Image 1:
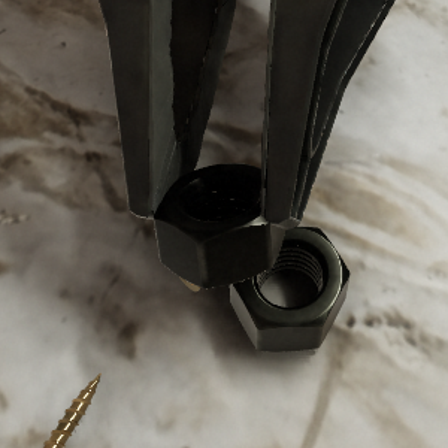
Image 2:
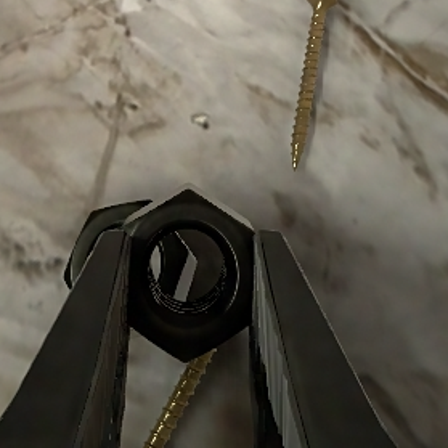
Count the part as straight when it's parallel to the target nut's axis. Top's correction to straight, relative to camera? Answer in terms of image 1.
22° toward the camera.

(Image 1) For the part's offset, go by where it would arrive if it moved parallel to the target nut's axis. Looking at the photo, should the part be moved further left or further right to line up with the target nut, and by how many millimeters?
Further right, 12.3 mm

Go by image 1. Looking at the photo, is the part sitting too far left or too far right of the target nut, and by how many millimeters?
Too far left, 12.3 mm

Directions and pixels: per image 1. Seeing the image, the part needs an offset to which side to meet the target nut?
The right

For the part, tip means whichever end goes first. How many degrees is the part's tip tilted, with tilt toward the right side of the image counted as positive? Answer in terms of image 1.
4°

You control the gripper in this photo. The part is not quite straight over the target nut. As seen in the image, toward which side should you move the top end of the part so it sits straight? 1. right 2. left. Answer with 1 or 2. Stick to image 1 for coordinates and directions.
1

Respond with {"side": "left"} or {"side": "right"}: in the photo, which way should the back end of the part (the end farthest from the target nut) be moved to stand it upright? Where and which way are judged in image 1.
{"side": "right"}

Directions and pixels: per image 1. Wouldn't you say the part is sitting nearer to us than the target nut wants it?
No

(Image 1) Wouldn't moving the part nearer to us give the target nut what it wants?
Yes

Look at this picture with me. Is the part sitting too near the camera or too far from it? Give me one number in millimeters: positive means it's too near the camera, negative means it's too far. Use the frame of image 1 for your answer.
-2.5 mm
